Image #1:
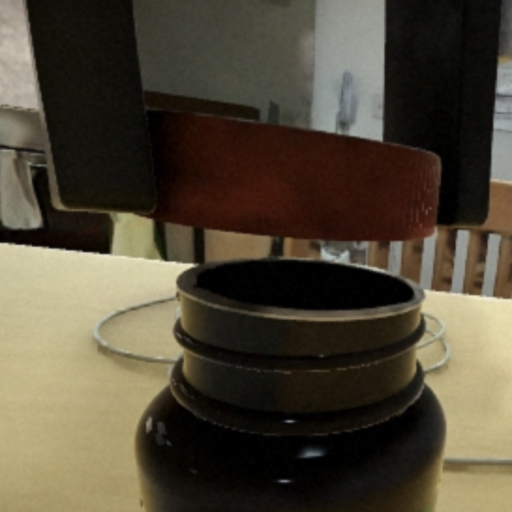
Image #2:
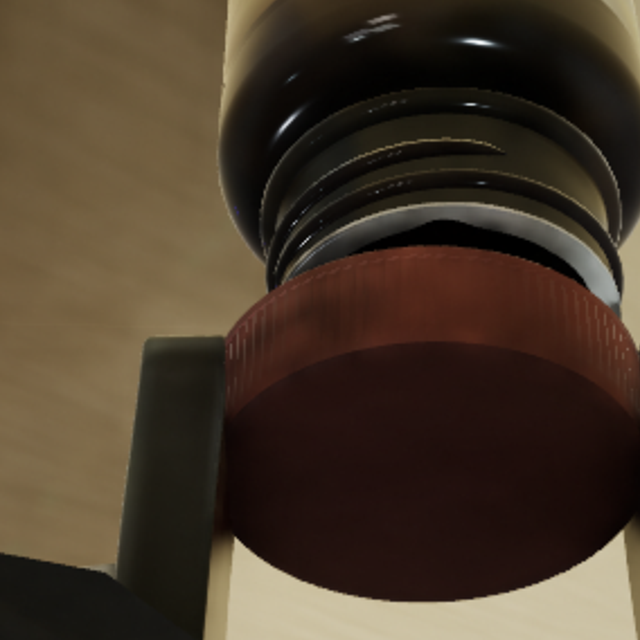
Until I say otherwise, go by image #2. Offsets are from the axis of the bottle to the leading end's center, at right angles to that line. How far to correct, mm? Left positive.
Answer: -2 mm

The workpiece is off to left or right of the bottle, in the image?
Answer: Left

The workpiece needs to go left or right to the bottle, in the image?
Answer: Right

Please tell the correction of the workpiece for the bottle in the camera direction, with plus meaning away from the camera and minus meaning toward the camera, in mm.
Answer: +2 mm

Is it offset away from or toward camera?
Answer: Toward

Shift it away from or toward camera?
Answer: Away
